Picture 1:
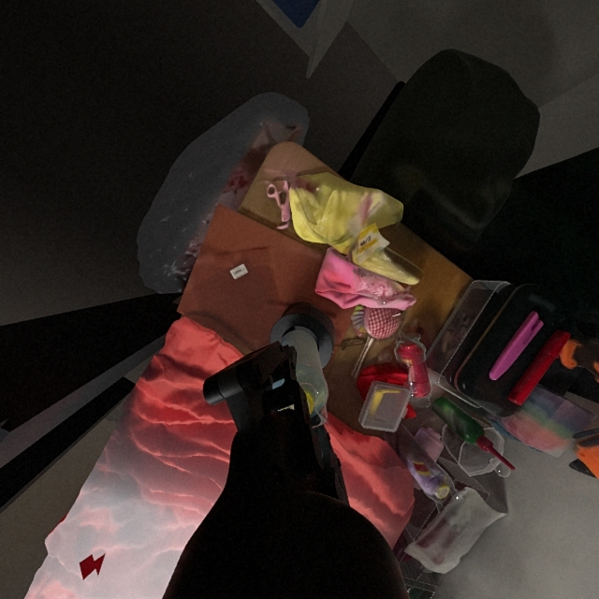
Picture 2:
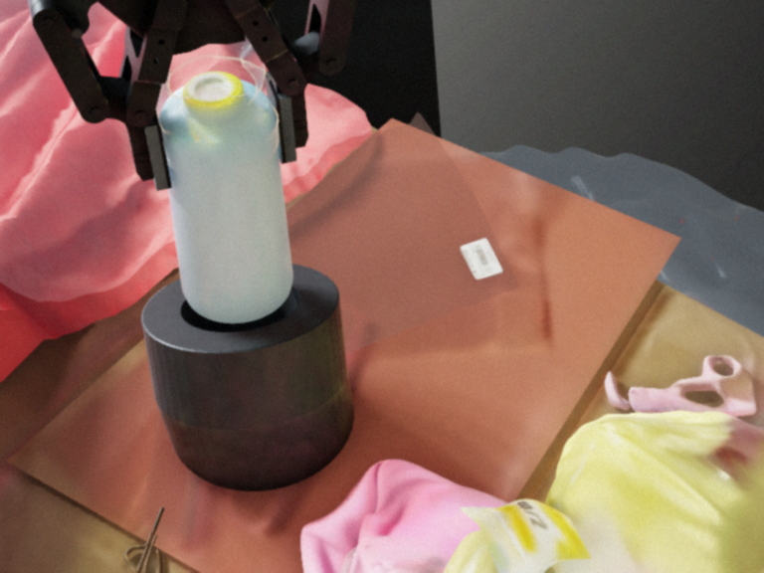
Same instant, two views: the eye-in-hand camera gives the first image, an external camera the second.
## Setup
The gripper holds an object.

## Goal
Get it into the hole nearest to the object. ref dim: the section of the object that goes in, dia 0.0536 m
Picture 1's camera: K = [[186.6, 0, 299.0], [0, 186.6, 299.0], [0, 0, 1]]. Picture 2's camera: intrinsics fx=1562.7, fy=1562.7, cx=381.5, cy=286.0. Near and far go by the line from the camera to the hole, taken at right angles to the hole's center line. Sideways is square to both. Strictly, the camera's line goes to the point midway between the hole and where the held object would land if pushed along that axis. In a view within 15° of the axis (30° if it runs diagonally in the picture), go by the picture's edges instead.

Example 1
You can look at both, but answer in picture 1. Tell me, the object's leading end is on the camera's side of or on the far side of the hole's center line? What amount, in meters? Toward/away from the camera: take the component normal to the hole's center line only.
0.0001 m to the camera's side
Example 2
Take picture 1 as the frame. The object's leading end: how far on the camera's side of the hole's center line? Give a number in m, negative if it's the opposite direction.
0.0001
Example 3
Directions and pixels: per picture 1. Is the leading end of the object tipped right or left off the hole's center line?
left
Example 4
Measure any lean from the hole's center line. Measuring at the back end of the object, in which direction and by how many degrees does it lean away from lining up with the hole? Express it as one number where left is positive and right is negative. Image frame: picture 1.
-12°
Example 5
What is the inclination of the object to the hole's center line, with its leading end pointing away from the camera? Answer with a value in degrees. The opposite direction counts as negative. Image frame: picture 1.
14
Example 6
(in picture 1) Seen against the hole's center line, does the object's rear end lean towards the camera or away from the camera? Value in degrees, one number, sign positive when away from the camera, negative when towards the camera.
-14
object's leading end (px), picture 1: [297, 347]
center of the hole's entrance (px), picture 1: [299, 344]
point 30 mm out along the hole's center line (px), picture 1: [293, 355]
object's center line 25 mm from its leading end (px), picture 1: [297, 355]
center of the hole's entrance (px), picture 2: [240, 303]
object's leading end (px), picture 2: [238, 287]
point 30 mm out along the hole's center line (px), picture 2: [232, 247]
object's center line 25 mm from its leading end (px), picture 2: [233, 249]
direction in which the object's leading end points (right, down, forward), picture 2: [0.03, 0.71, 0.70]
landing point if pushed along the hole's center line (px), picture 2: [240, 303]
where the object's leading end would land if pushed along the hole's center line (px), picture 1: [299, 344]
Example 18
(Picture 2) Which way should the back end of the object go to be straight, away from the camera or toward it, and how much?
Away from the camera, 18 degrees.
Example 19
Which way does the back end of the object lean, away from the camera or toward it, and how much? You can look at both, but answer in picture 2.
Toward the camera, 18 degrees.
